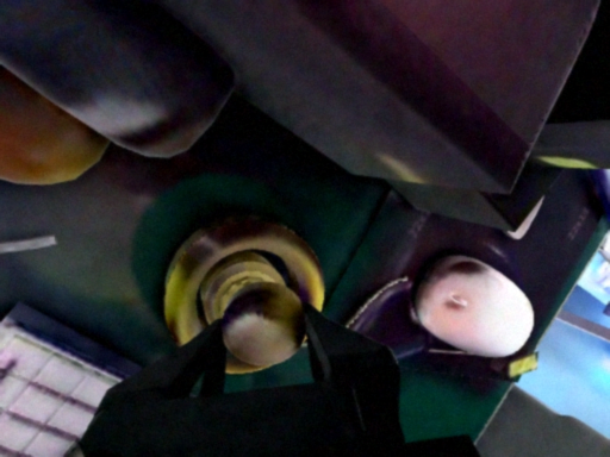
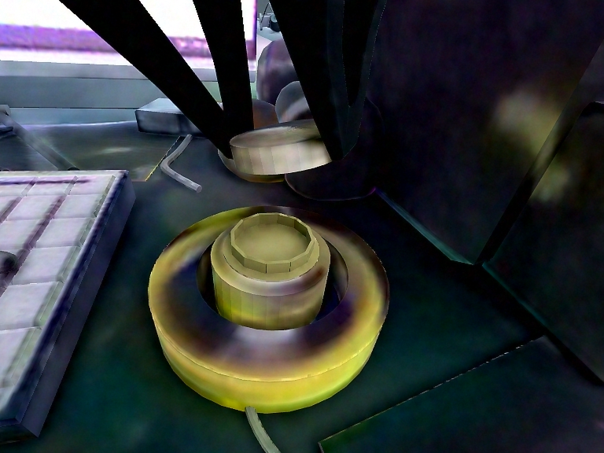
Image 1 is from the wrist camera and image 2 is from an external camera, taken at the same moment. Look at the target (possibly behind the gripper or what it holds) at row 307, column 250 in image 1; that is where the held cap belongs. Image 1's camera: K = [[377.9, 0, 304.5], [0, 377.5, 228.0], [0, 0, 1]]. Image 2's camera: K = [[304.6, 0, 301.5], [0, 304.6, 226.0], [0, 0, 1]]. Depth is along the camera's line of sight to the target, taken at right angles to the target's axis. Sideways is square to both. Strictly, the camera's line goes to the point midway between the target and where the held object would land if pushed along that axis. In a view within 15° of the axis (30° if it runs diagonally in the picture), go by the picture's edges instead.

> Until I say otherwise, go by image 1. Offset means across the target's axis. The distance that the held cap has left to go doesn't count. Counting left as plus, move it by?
3.6 mm

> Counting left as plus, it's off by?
-3.6 mm

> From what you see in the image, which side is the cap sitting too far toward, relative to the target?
The right

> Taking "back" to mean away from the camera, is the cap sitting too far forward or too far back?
too far forward

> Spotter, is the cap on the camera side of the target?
Yes

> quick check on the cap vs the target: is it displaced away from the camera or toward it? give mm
toward the camera, 6.1 mm

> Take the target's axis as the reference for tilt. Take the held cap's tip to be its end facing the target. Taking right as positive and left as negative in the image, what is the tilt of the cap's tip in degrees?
15°

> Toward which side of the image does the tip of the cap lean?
Right
